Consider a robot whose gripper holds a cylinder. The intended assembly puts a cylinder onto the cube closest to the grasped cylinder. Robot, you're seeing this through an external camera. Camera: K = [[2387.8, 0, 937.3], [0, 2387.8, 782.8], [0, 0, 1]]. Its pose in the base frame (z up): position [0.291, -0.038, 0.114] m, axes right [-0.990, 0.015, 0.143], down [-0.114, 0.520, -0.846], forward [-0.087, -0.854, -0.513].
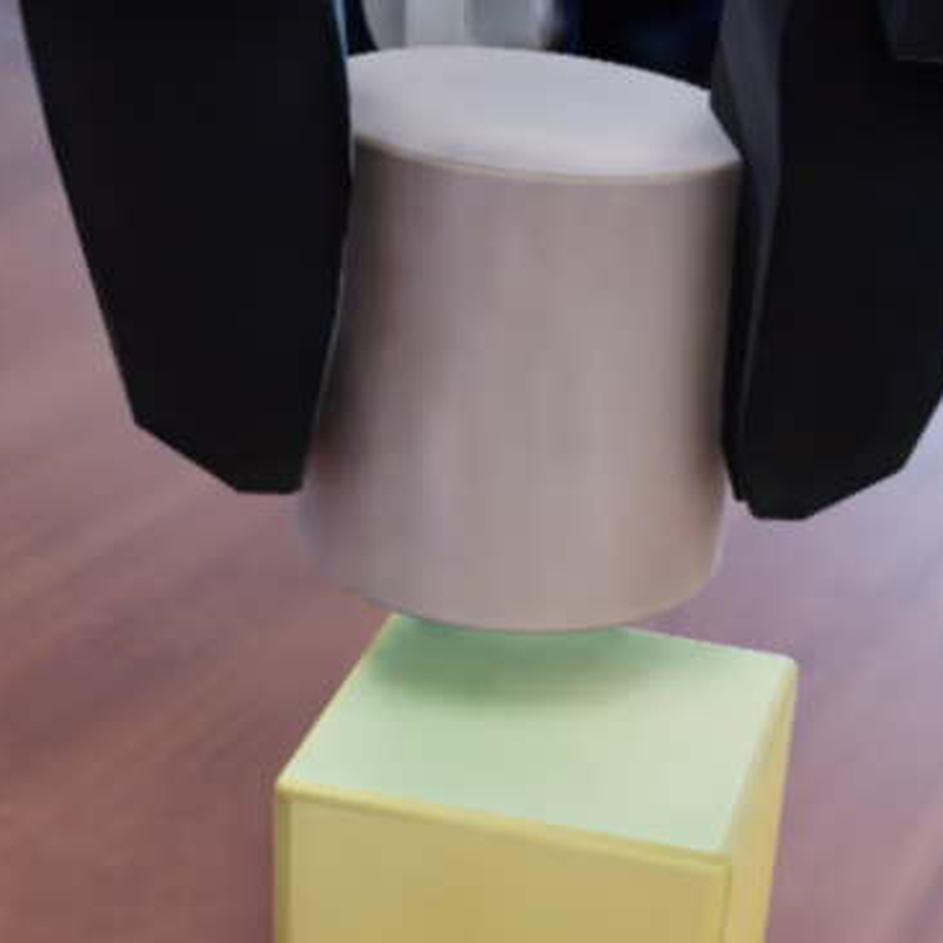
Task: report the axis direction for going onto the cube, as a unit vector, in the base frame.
[0.00, 0.00, -1.00]
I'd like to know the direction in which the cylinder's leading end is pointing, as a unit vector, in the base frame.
[0.00, 0.02, -1.00]
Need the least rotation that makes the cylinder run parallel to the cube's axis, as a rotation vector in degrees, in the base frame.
[-1, 0, 0]
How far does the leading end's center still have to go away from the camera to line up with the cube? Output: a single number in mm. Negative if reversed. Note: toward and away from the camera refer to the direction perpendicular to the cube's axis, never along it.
-8.8
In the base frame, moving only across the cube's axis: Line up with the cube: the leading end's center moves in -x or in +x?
-x
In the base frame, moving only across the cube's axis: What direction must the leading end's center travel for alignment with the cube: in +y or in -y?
+y
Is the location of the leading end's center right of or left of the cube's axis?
left
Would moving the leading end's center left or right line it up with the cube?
right
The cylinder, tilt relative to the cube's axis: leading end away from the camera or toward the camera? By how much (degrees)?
toward, 1°
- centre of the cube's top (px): (555, 713)
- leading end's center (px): (511, 540)
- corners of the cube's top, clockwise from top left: (404, 582), (804, 654), (733, 867), (265, 782)
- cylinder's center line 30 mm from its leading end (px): (535, 108)
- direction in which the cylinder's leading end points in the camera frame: [-0.14, 0.86, 0.49]
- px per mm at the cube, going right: 14.8
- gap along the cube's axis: 8.5 mm
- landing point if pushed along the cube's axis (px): (505, 647)
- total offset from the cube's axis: 9.6 mm
